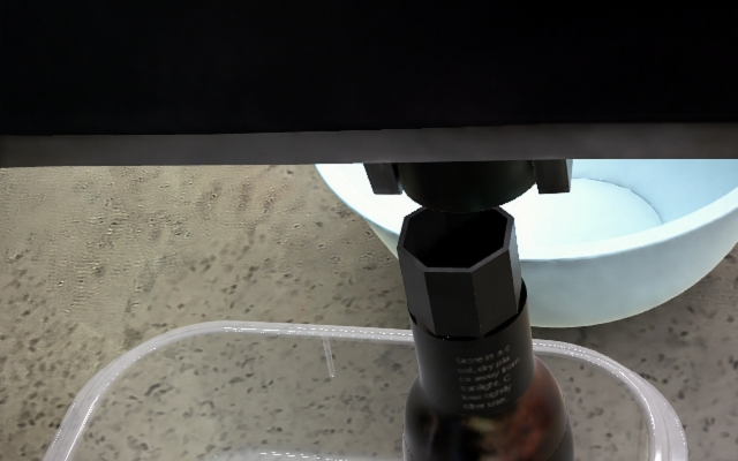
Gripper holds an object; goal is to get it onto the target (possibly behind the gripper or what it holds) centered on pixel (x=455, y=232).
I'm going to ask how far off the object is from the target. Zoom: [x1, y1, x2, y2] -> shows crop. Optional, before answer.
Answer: [350, 90, 660, 400]
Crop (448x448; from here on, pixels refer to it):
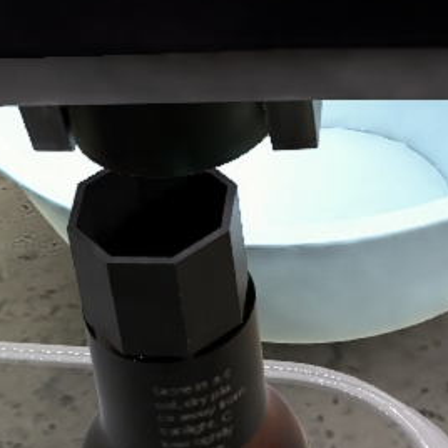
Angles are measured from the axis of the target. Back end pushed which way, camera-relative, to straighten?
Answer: Toward the camera.
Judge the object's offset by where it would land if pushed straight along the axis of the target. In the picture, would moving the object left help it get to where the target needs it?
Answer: Yes
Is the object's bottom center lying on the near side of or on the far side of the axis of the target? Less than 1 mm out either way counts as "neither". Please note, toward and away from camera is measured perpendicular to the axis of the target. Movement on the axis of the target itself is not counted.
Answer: Far side
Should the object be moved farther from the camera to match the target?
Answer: No
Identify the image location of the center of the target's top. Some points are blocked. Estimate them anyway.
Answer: (152,206)
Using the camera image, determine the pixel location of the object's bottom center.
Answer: (175,118)
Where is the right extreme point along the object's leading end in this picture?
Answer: (280,103)
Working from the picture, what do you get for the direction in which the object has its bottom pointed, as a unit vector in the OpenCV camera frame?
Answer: [0.15, 0.80, 0.58]
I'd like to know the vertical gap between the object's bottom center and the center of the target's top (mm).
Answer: 12
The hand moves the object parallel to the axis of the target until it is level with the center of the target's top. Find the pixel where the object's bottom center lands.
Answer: (183,171)
